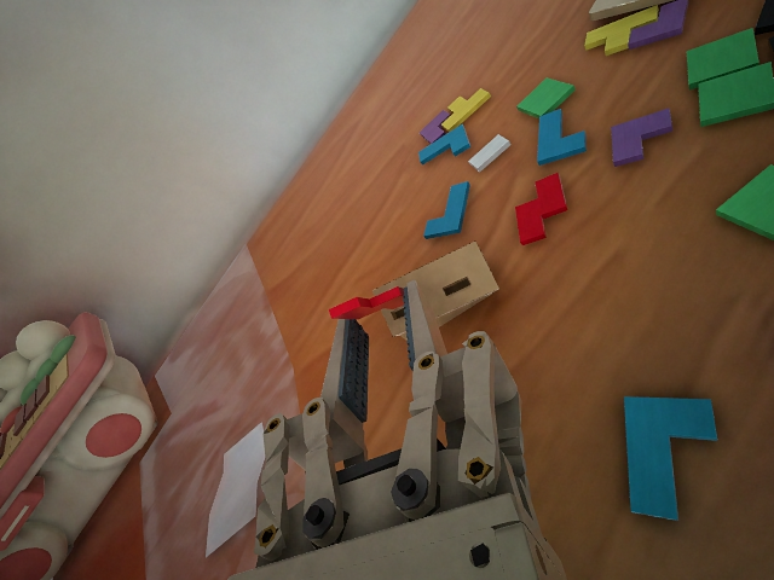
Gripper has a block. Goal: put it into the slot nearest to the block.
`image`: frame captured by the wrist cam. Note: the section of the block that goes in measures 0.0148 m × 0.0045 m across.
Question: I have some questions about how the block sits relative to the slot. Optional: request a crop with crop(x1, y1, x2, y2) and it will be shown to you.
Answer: crop(330, 240, 460, 370)
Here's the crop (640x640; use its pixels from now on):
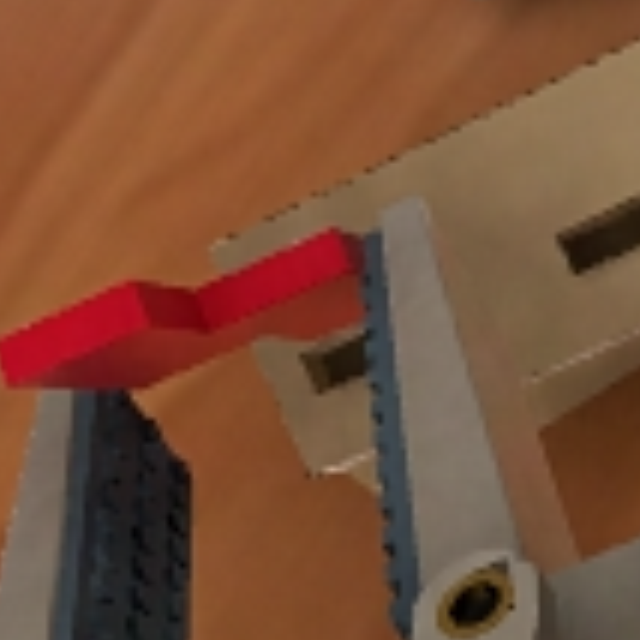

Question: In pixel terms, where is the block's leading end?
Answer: (363, 298)

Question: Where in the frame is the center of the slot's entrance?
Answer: (367, 347)

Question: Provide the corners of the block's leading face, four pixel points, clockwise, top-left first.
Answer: (296, 305), (417, 252), (432, 290), (310, 343)

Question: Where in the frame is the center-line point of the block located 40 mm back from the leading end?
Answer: (234, 271)

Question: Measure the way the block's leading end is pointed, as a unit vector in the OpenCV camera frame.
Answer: [0.33, 0.08, 0.94]

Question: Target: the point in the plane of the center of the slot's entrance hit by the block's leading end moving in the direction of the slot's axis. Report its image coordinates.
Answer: (389, 303)

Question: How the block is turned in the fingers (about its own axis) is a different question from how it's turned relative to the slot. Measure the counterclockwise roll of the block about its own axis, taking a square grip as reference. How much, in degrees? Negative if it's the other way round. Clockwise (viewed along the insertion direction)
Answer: -1

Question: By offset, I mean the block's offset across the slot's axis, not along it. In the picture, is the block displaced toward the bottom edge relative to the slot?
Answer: No

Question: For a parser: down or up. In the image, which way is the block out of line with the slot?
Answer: up

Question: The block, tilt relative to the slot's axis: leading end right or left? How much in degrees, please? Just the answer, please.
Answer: Right, 8°

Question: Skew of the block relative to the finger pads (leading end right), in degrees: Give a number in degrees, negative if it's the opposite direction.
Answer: 1
